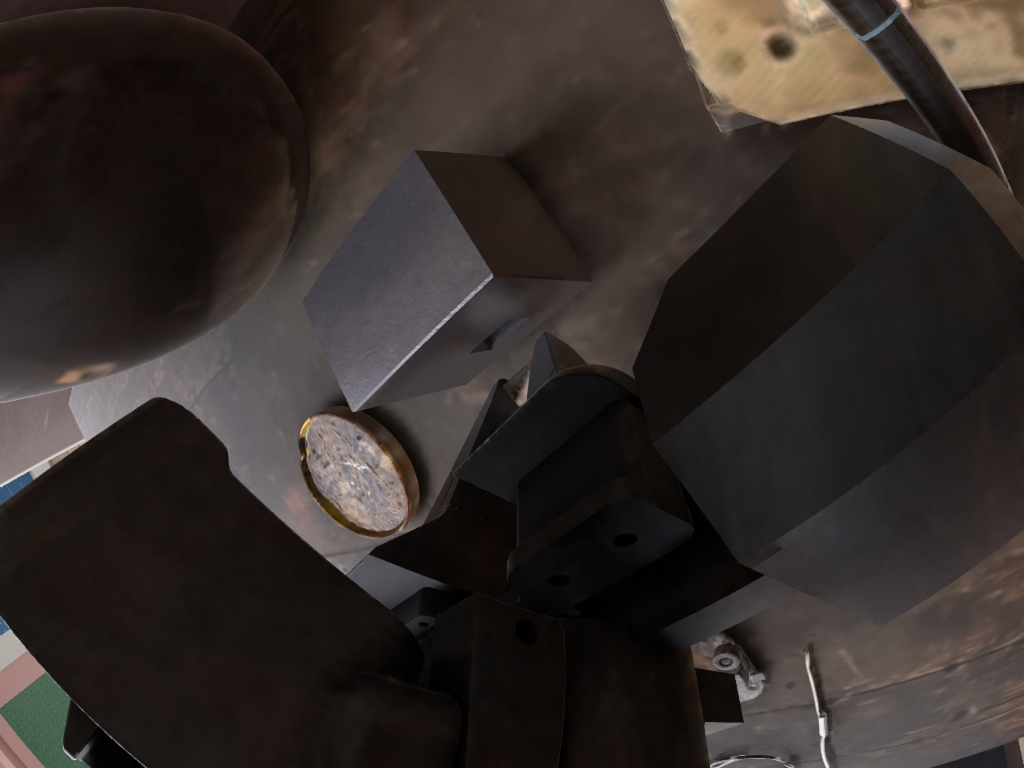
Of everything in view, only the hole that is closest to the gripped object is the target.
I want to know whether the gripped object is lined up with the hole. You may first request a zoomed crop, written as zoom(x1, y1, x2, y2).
zoom(430, 250, 600, 420)
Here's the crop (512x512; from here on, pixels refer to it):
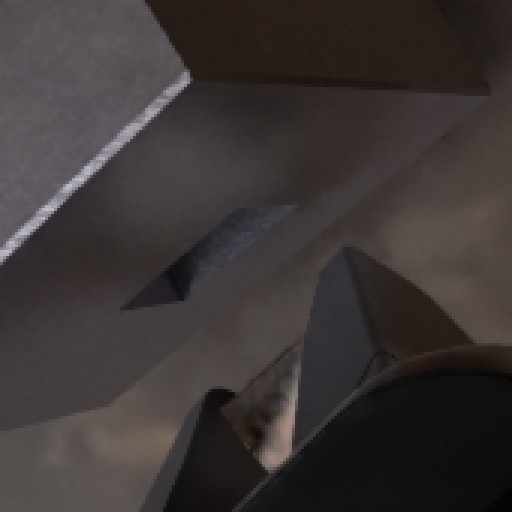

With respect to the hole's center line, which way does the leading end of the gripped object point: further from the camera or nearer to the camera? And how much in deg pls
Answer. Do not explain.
nearer, 3°

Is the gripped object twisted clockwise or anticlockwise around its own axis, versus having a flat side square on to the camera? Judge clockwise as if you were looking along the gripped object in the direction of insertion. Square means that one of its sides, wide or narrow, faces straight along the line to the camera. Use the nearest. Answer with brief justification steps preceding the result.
Across its leading end, its midline runs from x=238, y=401 to x=364, y=290
Square to the camera, that would run from x=230, y=403 to x=370, y=291
So it's rolled about 20° anticlockwise
Answer: anticlockwise

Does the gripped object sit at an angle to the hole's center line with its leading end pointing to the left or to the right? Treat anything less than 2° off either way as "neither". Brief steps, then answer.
Leading end at x=300, y=347
10 mm back along its center line: x=362, y=425
If it were straight, that would be at x=351, y=433
The difference has a component of 13.7 px to the right
At about 10.15 px/mm, that's 13.7 / 10.15 = 1.3 mm
Its rear end leans asin(1.3 / 10) = 7° that way, so its leading end points to the left
Answer: left

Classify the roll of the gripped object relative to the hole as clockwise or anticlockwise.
clockwise
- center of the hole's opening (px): x=207, y=257
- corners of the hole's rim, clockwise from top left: x=116, y=312, x=236, y=208, x=299, y=203, x=182, y=301
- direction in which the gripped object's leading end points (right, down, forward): [-0.61, -0.78, 0.12]
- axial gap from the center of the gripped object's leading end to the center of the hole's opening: 13.5 mm
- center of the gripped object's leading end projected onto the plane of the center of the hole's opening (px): x=233, y=235
